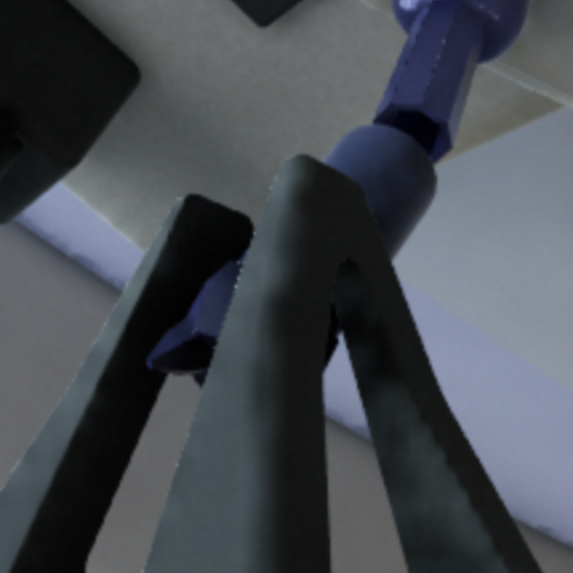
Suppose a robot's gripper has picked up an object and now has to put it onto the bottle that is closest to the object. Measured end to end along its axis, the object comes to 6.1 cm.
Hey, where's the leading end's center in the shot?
[384, 173]
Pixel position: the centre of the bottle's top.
[411, 135]
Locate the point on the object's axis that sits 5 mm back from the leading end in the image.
[374, 187]
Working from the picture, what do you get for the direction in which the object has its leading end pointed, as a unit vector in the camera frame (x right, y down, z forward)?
[0.47, -0.49, 0.74]
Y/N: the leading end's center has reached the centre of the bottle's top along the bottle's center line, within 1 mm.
no
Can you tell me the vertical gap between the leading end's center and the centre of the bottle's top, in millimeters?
10 mm
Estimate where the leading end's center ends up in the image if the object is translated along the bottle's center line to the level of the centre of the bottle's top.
[398, 138]
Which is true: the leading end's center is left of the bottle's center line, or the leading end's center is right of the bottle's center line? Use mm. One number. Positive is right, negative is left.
-2
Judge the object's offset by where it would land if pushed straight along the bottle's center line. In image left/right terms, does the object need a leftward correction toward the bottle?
No
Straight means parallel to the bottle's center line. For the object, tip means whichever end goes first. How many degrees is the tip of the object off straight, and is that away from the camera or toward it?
11°, away from the camera
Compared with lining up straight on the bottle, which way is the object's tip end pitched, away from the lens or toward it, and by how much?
Away from the lens, 11°
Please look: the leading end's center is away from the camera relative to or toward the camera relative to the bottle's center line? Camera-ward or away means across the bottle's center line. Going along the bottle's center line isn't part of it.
away
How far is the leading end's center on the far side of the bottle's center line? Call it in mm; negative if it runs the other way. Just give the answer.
2
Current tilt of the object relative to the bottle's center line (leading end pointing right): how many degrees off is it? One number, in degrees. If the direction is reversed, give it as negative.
9
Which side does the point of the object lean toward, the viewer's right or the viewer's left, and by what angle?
The viewer's right, 9°
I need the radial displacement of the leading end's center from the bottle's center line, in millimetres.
3 mm
